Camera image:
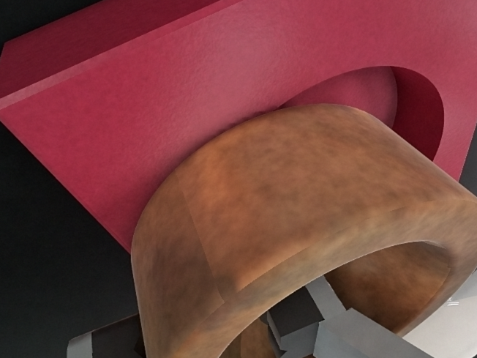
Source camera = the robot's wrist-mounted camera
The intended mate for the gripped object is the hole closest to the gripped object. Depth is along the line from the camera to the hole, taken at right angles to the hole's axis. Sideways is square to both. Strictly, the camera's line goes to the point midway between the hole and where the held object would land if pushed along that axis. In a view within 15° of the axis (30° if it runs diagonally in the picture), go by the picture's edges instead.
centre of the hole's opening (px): (328, 194)
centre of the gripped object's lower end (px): (273, 223)
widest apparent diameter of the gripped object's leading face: 287 px
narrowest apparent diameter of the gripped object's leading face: 166 px
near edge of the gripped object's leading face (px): (199, 143)
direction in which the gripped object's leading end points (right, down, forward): [-0.34, -0.59, 0.73]
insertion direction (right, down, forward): [-0.36, -0.58, 0.73]
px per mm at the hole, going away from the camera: 1.9
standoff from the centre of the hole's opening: 1 mm
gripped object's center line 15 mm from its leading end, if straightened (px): (300, 268)
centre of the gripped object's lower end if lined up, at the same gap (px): (330, 196)
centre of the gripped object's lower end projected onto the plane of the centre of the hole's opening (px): (271, 221)

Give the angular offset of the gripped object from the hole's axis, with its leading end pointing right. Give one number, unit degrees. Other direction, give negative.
1
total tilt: 1°
